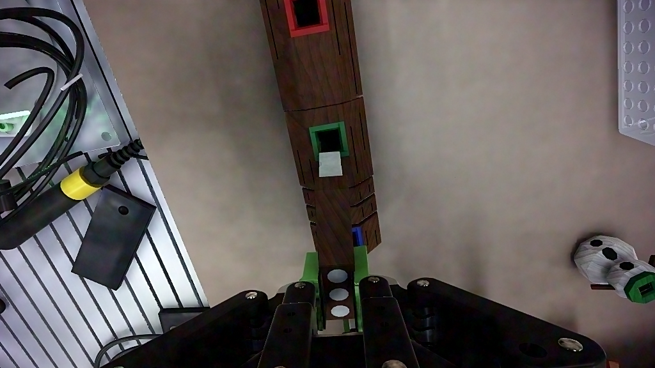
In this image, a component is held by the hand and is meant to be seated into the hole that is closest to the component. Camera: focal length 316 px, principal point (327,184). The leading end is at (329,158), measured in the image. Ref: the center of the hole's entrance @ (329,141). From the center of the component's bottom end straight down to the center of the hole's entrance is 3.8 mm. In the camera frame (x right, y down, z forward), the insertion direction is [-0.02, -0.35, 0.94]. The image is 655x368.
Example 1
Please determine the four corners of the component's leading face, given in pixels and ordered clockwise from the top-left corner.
(320,151), (337,150), (338,165), (322,166)
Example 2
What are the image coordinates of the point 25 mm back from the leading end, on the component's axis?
(331,181)
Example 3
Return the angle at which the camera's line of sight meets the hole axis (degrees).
13.1
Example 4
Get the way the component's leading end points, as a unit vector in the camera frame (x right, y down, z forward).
[-0.02, -0.55, 0.83]
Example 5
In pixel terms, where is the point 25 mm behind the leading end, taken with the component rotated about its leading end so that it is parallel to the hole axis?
(330,171)
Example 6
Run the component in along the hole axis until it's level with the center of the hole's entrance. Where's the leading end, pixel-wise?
(329,156)
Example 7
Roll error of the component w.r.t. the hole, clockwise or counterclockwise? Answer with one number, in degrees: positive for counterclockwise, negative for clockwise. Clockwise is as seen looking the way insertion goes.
-5.8
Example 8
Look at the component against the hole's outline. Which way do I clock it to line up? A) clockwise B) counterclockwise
B
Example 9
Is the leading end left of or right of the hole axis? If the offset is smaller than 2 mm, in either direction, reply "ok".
ok
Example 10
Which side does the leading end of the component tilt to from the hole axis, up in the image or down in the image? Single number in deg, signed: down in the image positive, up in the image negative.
-12.9
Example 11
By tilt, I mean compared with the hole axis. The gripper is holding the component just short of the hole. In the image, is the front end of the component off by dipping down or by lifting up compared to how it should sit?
up
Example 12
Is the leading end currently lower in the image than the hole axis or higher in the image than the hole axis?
lower
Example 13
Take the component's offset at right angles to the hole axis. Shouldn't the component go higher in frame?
Yes
